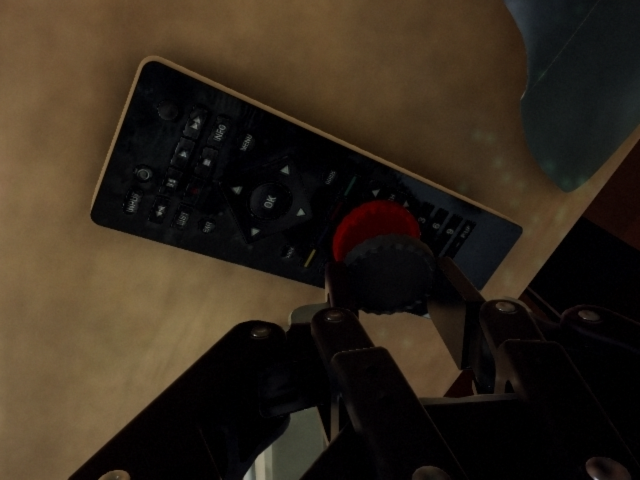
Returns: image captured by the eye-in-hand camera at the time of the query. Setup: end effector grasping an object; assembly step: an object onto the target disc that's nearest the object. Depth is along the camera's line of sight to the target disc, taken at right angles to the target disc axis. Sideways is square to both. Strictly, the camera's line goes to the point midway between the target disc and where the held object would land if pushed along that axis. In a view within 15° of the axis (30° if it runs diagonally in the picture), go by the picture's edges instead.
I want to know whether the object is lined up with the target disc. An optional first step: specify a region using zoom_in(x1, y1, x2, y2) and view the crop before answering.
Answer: zoom_in(290, 170, 480, 360)
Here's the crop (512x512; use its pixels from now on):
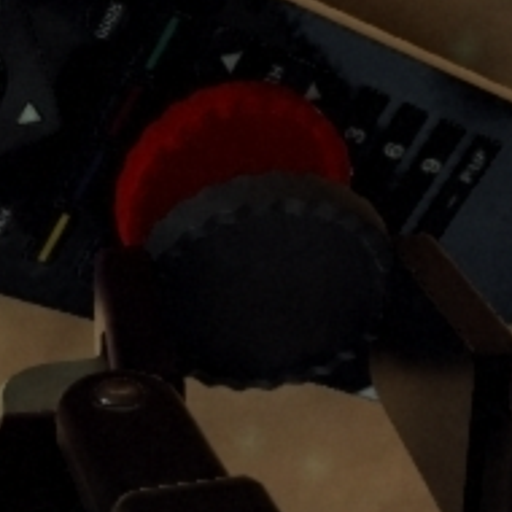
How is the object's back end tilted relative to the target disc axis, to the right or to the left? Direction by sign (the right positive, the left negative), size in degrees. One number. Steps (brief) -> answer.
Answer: Leading end at (260, 268)
10 mm back along its center line: (274, 324)
If it were straight, that would be at (293, 313)
The difference has a component of 22.1 px to the left
At about 8.23 px/mm, that's 22.1 / 8.23 = 2.7 mm
Its back end leans asin(2.7 / 10) = 16° that way, so its leading end points to the right
Answer: -16
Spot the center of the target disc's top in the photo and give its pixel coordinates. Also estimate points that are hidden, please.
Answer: (242, 207)
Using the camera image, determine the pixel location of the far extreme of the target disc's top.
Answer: (295, 280)
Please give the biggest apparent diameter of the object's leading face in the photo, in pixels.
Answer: 260
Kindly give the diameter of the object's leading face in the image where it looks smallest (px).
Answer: 186
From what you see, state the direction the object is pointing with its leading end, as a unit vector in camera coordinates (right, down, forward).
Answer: [-0.06, -0.63, 0.77]
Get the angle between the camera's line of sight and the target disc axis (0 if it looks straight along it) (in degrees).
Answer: 39
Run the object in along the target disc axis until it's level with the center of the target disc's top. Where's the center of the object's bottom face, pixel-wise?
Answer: (221, 214)
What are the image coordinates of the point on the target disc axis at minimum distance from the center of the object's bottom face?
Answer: (282, 260)
